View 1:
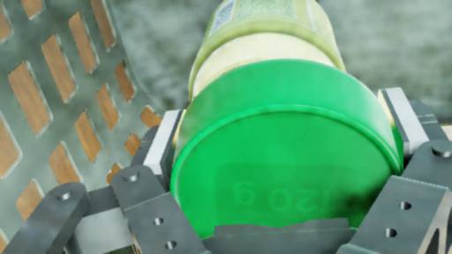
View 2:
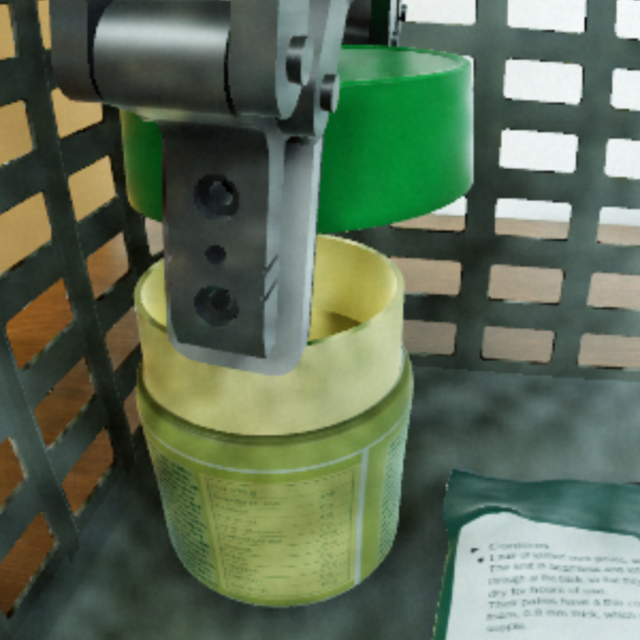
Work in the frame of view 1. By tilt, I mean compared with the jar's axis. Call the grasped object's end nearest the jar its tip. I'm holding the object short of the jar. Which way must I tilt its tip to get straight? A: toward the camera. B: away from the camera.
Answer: B

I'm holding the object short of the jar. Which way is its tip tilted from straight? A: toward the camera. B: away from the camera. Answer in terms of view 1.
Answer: A

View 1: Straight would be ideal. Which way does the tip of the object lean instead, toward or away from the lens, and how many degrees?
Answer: Toward the lens, 2°

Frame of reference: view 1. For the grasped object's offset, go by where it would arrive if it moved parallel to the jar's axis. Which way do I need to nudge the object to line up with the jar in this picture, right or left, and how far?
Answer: Left, 5.7 mm

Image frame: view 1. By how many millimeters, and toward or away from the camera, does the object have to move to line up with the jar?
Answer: 10.4 mm away from the camera.
